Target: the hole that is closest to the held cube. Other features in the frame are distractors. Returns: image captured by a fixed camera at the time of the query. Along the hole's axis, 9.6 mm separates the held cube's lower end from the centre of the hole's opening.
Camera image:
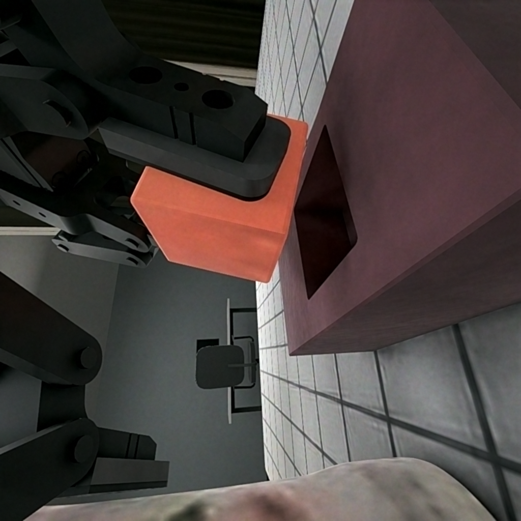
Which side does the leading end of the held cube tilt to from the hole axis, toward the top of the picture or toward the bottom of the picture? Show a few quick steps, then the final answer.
Leading end at (287, 212)
30 mm back along its center line: (189, 190)
If it were straight, that would be at (183, 210)
The difference has a component of 21.4 px toward the top of the picture
At about 3.52 px/mm, that's 21.4 / 3.52 = 6.1 mm
Its tail end leans asin(6.1 / 30) = 12° that way, so its leading end points toward the bottom of the picture
Answer: down
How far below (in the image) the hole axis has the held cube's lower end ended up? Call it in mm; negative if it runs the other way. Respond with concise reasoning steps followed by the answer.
Leading end at (287, 212), hole at (315, 220)
Gap along the axis ≈ 9.6 mm
Pushed straight in, it lands at (318, 213)
Its miss has a component of 7.0 px toward the top of the picture
Scale that way ≈ 3.3 px/mm
Offset = 7.0 / 3.3 = 2.1 mm
Answer: -2.1
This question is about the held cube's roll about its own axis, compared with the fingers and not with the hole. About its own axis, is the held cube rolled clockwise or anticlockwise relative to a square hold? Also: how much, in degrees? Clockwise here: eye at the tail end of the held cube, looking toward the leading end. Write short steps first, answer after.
Across its leading end, its midline runs from (276, 266) to (296, 167)
Square in the fingers, that would run from (277, 263) to (295, 172)
So it's rolled about 7° clockwise
Answer: clockwise, 7°
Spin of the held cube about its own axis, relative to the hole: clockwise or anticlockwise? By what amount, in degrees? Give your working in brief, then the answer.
Across its leading end, its midline runs from (276, 266) to (296, 167)
Matched to the hole, that would run from (277, 264) to (295, 171)
So it's rolled about 6° clockwise
Answer: clockwise, 6°
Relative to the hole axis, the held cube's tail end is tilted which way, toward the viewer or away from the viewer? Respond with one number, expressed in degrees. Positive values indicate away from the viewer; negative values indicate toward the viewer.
10
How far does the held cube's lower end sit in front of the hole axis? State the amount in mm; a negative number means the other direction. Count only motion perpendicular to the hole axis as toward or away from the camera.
1.7
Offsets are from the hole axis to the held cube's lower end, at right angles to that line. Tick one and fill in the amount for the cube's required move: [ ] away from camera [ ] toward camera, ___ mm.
Away from camera, 1.7 mm
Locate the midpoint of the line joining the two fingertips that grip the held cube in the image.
(246, 209)
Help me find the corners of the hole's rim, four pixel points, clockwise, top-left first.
(325, 121), (359, 240), (307, 301), (293, 209)
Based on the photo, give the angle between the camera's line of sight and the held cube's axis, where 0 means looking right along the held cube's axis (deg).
87°
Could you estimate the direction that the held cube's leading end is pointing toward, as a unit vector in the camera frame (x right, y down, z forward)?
[0.97, 0.22, 0.00]
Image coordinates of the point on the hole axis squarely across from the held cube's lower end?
(285, 219)
